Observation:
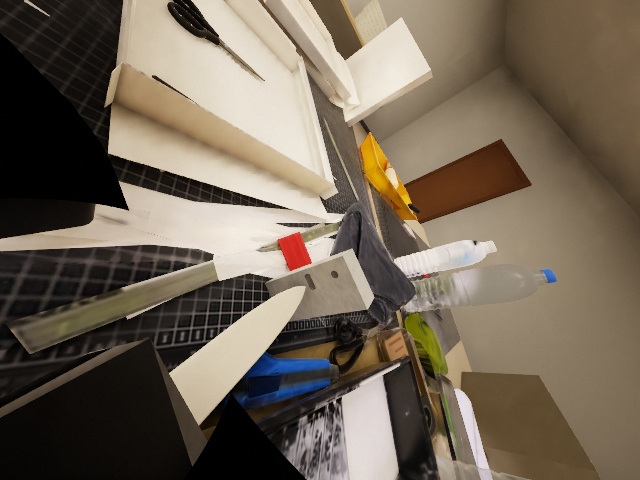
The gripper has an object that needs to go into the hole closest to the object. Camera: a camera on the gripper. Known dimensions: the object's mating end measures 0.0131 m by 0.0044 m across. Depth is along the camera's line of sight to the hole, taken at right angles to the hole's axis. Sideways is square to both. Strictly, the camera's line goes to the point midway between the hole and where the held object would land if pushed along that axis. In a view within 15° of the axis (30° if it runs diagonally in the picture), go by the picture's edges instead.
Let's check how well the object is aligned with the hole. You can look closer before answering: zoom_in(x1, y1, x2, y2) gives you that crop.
zoom_in(240, 240, 340, 340)
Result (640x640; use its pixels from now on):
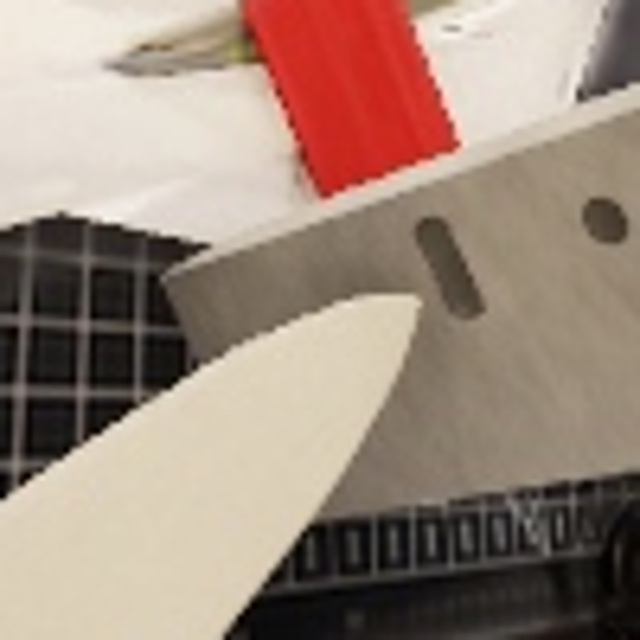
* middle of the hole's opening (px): (448, 268)
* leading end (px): (411, 300)
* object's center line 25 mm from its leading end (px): (310, 394)
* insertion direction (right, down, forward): [0.50, -0.24, 0.83]
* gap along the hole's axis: 4 mm
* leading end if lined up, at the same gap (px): (432, 280)
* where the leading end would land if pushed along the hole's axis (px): (428, 288)
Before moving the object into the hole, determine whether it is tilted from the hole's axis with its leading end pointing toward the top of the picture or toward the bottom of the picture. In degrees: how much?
3.3° up
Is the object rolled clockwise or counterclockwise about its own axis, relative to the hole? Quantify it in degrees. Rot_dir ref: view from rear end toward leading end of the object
2.3° counterclockwise
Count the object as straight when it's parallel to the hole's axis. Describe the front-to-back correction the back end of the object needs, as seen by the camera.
Leaning away from the camera
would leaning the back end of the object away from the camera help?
yes
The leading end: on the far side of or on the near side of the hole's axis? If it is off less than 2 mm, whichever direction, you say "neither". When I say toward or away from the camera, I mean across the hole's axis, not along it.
far side
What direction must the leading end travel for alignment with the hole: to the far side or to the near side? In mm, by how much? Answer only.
5 mm to the near side
